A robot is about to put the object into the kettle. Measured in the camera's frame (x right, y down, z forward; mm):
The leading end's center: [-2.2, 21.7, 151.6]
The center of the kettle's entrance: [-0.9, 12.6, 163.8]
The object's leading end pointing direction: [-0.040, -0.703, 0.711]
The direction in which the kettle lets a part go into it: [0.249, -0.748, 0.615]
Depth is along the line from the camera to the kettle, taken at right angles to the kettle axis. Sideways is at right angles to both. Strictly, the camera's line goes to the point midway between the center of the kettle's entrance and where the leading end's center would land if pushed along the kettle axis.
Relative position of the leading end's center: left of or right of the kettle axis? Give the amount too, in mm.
right, 2 mm
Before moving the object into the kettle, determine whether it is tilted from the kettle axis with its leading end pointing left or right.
left
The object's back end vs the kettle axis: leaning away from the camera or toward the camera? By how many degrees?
toward, 9.0°
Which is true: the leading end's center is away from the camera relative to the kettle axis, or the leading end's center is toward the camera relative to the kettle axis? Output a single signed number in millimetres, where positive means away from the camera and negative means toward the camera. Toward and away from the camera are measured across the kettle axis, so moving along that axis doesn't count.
-4
